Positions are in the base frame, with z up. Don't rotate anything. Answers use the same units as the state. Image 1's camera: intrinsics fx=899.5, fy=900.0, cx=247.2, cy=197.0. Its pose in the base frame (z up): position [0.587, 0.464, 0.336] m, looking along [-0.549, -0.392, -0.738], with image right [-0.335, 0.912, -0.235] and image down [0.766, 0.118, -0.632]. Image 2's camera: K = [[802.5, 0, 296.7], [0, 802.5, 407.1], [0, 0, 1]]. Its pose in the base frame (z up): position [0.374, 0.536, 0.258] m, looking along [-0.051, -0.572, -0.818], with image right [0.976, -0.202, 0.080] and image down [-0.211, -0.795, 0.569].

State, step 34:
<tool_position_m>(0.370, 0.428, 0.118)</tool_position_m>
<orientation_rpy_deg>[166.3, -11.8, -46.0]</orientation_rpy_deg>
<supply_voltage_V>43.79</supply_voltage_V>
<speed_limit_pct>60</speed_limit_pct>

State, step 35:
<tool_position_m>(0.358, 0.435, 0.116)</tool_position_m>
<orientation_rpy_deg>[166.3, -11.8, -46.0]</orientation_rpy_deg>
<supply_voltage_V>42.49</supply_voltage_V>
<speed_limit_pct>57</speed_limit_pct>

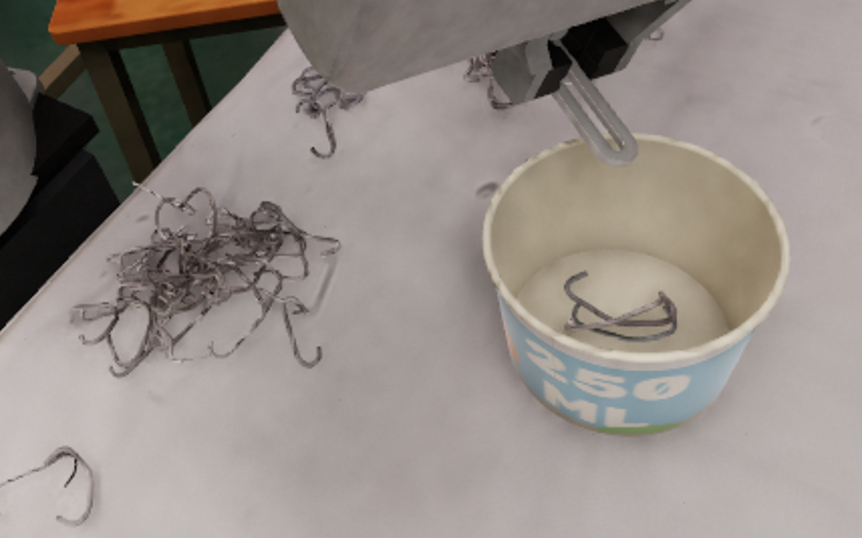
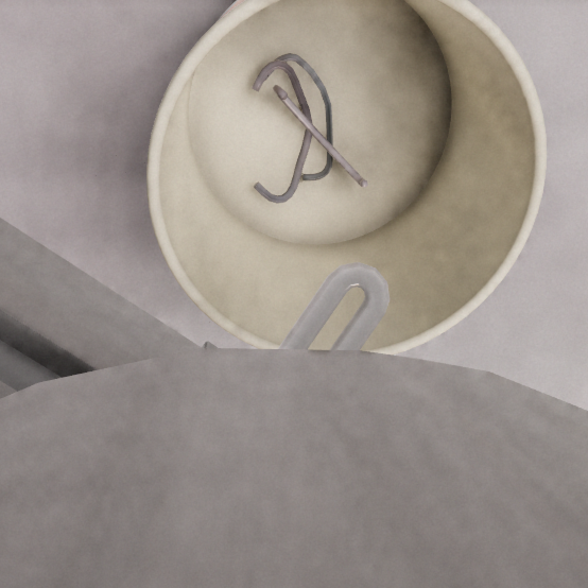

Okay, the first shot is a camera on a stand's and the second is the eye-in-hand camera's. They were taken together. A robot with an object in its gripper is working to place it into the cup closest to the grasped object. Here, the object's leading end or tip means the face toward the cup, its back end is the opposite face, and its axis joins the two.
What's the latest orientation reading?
[166.3, -11.8, -46.0]
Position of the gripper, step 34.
(0.370, 0.428, 0.118)
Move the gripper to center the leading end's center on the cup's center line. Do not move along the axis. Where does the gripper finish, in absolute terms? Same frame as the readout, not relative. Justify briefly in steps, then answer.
Now at (0.358, 0.435, 0.116)
Move by (0.022, 0.022, 0.000)
x: 0.358 + 0.022 = 0.380
y: 0.435 + 0.022 = 0.457
z: 0.116 + 0.000 = 0.116
So: (0.380, 0.457, 0.116)
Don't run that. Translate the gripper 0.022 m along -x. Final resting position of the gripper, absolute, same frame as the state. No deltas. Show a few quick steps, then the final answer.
Now at (0.358, 0.435, 0.116)
Move by (-0.022, 0.000, 0.000)
x: 0.358 - 0.022 = 0.336
y: 0.435 + 0.000 = 0.435
z: 0.116 + 0.000 = 0.116
So: (0.336, 0.435, 0.116)
